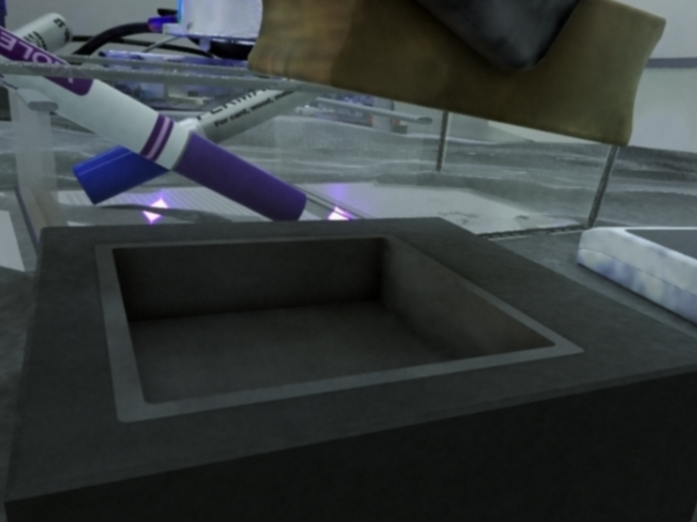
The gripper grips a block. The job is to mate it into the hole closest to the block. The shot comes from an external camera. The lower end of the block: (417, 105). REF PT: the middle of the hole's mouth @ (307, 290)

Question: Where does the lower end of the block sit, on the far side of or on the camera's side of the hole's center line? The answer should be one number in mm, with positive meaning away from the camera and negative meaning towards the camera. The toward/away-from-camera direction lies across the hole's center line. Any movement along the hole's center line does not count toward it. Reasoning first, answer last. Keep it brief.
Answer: Leading end at (417, 105), hole at (307, 290)
Gap along the axis ≈ 26.1 mm
Pushed straight in, it lands at (402, 254)
Its miss has a component of 43.6 px away from the camera
Scale that way ≈ 1.88 px/mm
Offset = 43.6 / 1.88 = 23.2 mm
Final answer: 23.2
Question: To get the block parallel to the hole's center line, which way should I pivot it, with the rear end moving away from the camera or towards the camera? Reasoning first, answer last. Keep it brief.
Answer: Leading end at (417, 105)
10 mm back along its center line: (429, 42)
If it were straight, that would be at (423, 41)
The difference has a component of 0.2 px away from the camera
At about 0.54 px/mm, that's 0.2 / 0.54 = 0.4 mm
Its rear end leans asin(0.4 / 10) = 2° that way, so its leading end points towards the camera
Final answer: towards
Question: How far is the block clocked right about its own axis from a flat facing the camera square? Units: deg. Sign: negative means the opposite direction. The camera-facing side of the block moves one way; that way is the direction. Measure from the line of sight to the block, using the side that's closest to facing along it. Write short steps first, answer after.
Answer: Across its leading end, its midline runs from (278, 76) to (530, 129)
Square to the camera, that would run from (277, 76) to (556, 134)
So it's rolled about 26° right
Final answer: 26
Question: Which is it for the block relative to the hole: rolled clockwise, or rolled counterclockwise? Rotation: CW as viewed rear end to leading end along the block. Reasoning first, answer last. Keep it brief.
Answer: Across its leading end, its midline runs from (278, 76) to (530, 129)
Matched to the hole, that would run from (280, 77) to (527, 128)
So it's rolled about 3° clockwise
Final answer: clockwise
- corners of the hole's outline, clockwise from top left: (111, 248), (384, 237), (558, 345), (145, 405)
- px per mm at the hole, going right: 6.8
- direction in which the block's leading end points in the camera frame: [-0.19, 0.93, 0.30]
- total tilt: 7 degrees
